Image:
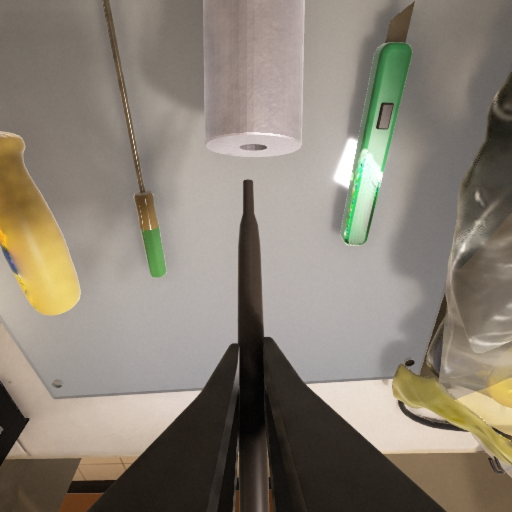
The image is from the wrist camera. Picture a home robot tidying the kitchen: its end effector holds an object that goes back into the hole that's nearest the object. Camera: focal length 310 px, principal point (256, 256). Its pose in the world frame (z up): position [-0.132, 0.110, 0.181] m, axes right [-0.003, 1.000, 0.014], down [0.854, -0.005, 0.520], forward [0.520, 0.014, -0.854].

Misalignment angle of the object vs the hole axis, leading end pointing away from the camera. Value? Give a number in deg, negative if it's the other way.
+19

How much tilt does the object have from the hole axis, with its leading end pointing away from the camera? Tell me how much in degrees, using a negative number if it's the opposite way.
+19

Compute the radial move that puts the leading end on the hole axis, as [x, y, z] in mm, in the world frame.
[-0.1, 2.0, 0.3]

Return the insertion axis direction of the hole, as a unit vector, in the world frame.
[-0.91, 0.01, -0.42]

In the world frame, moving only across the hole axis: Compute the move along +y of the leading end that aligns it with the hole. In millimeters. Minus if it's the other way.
+2.0

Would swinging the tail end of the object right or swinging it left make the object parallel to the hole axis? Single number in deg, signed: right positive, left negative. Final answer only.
-1

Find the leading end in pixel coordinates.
(248, 181)

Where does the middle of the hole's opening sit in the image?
(253, 147)

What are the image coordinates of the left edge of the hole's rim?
(239, 147)

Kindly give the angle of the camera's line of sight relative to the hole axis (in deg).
77°

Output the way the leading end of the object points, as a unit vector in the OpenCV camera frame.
[-0.02, -0.98, 0.21]

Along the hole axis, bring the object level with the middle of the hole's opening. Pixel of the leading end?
(248, 147)

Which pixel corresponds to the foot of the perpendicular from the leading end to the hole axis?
(253, 181)

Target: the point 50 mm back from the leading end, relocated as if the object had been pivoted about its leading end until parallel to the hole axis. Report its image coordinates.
(247, 307)
